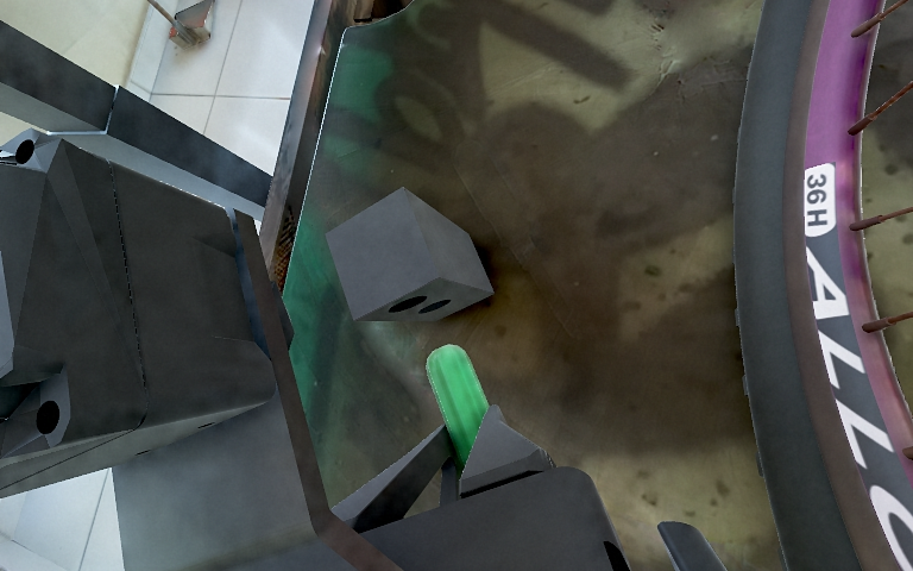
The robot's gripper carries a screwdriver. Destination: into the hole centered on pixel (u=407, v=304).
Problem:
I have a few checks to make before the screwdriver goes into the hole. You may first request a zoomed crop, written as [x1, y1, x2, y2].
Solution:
[340, 250, 560, 470]
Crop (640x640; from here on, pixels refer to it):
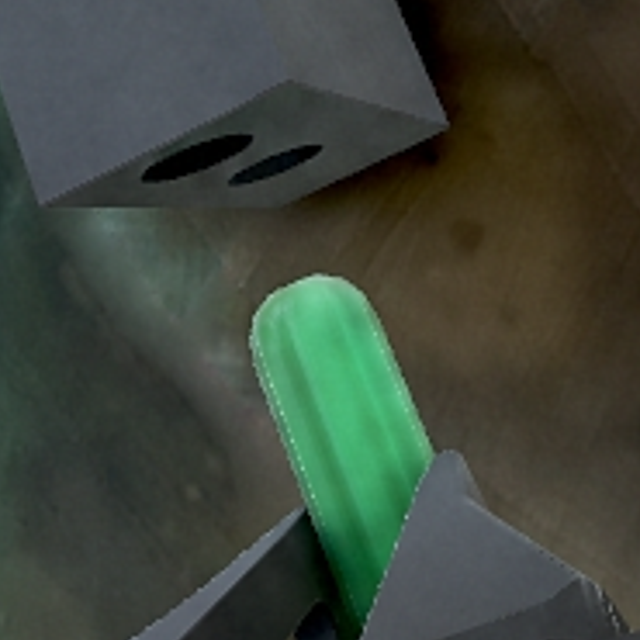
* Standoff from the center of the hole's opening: 27 mm
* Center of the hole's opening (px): (197, 158)
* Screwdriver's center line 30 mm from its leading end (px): (370, 478)
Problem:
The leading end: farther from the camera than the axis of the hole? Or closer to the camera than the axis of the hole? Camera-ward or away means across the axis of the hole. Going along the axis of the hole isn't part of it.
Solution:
Closer
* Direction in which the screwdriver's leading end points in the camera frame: [-0.38, -0.89, 0.25]
